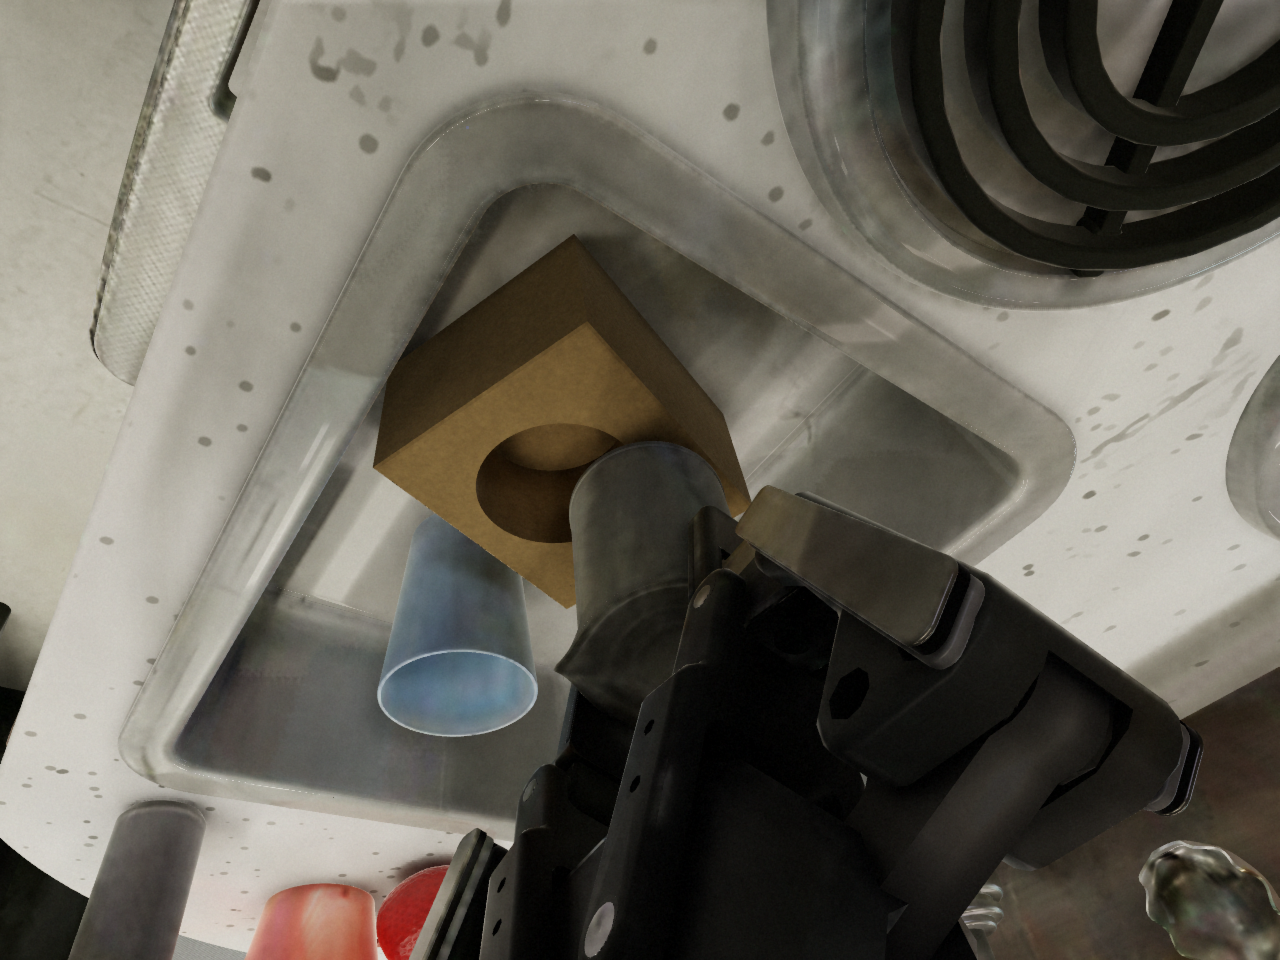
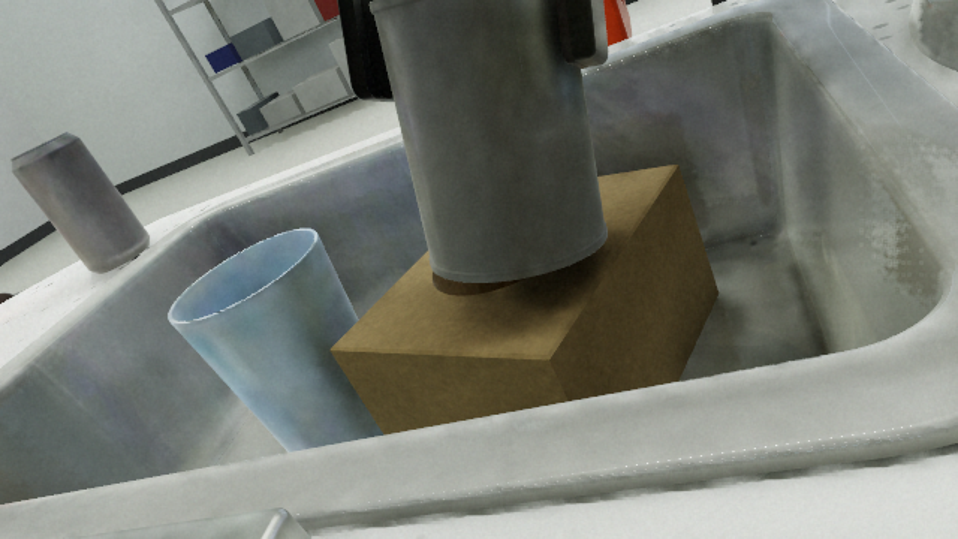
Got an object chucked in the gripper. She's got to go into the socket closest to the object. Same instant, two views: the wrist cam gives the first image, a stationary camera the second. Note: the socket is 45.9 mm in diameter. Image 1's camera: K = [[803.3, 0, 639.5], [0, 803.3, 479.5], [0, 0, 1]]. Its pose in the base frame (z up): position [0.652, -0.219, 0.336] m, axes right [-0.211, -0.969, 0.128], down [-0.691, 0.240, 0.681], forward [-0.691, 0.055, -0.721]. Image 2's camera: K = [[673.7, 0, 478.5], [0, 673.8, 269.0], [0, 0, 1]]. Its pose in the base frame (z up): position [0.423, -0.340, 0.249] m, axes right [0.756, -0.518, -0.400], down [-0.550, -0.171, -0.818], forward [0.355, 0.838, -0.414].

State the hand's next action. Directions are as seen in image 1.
Tilt the object's rear end 14° away from the camera, pivoting on its leading end. Move the object 23.4 mm left and 4.7 mm toward the camera. Then slide it straight in.
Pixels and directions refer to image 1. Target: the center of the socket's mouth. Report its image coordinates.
(559, 487)
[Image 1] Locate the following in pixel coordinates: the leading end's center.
(647, 510)
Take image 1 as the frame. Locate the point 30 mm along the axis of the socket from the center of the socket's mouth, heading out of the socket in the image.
(566, 569)
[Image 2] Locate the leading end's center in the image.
(517, 246)
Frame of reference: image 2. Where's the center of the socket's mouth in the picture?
(506, 246)
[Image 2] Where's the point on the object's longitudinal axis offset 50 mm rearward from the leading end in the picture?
(476, 33)
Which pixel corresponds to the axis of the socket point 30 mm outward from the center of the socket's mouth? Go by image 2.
(462, 151)
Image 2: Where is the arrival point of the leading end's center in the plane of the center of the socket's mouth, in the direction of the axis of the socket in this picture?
(531, 277)
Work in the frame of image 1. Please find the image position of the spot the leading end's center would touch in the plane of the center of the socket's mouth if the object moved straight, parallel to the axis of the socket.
(643, 488)
